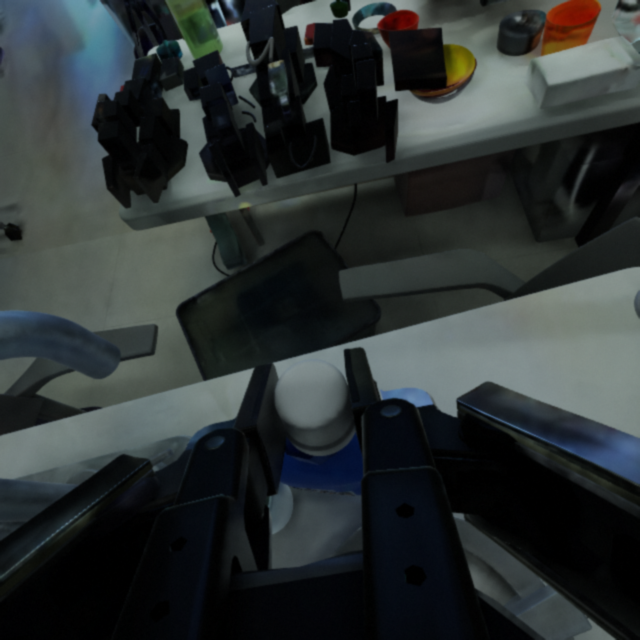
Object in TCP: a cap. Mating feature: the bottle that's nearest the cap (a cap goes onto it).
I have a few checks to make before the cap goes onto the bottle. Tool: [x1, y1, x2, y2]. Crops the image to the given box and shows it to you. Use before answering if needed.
[240, 320, 390, 470]
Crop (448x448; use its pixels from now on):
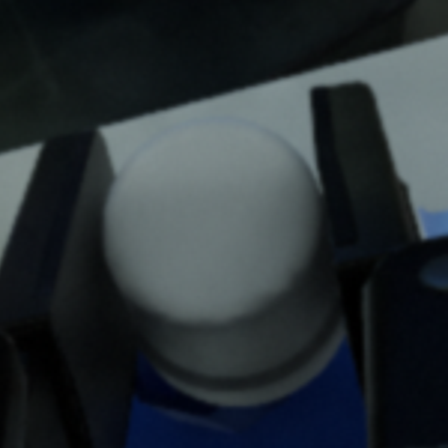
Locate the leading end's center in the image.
(241, 289)
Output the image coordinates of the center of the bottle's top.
(192, 325)
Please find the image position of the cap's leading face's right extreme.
(354, 286)
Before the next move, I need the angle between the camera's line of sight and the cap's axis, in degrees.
19
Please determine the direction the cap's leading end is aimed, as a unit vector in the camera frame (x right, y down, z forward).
[0.13, 0.53, 0.84]
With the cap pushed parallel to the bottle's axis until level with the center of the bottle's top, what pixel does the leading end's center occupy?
(246, 295)
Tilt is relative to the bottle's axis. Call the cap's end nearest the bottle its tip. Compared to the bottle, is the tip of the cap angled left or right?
Left.
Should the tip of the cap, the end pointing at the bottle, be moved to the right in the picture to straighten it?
Yes
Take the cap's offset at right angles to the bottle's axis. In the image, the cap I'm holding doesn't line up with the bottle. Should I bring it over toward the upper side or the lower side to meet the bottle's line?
lower
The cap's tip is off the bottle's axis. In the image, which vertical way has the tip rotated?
Down
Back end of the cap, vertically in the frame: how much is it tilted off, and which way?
6°, up
